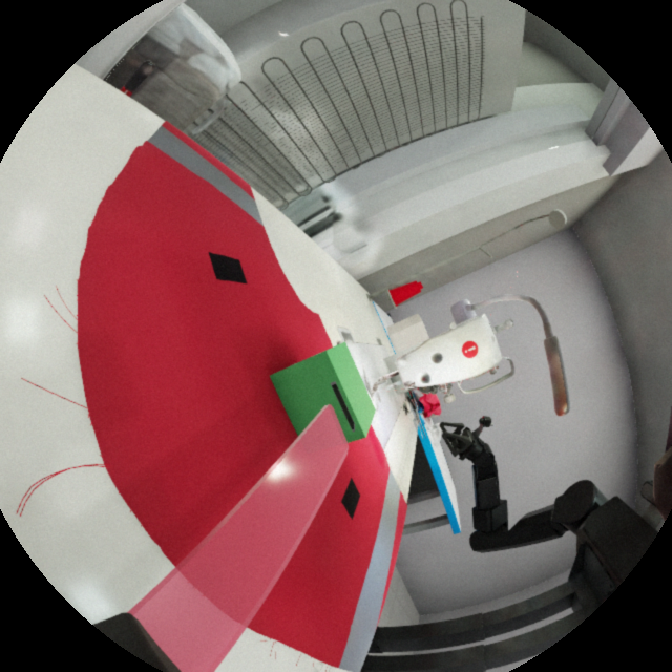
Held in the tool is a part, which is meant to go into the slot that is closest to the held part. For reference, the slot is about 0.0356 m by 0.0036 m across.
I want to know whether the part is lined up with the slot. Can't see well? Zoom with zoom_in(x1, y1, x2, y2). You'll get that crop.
zoom_in(140, 220, 450, 530)
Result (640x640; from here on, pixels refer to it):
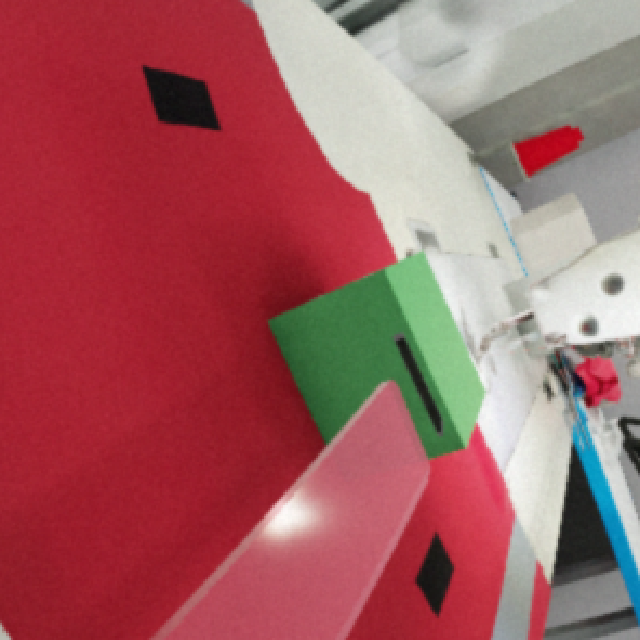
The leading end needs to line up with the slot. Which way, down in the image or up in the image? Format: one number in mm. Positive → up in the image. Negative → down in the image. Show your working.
Leading end at (411, 428), slot at (421, 386)
Gap along the axis ≈ 28.5 mm
Pushed straight in, it lands at (433, 393)
Its miss has a component of 6.3 px down in the image
Scale that way ≈ 2.72 px/mm
Offset = 6.3 / 2.72 = 2.3 mm
Answer: 2.3
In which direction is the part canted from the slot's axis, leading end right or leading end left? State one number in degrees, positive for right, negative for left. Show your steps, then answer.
Leading end at (411, 428)
50 mm back along its center line: (342, 536)
If it were straight, that would be at (349, 524)
The difference has a component of 8.1 px left
At about 4.49 px/mm, that's 8.1 / 4.49 = 1.8 mm
Its rear end leans asin(1.8 / 50) = 2° that way, so its leading end points right
Answer: 2
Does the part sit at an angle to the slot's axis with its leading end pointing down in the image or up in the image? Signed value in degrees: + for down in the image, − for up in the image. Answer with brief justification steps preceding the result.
Leading end at (411, 428)
50 mm back along its center line: (342, 536)
If it were straight, that would be at (349, 524)
The difference has a component of 14.4 px down in the image
At about 3.64 px/mm, that's 14.4 / 3.64 = 4.0 mm
Its rear end leans asin(4.0 / 50) = 5° that way, so its leading end points up in the image
Answer: -5
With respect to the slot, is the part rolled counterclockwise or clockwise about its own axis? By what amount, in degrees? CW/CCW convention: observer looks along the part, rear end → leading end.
5° clockwise
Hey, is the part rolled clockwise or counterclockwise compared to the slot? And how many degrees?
5° clockwise
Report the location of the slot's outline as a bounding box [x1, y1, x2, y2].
[396, 337, 441, 430]
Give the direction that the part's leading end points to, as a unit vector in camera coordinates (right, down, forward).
[0.30, -0.17, 0.94]
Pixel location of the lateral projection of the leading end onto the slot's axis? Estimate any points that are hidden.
(397, 419)
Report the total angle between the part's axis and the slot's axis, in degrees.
5
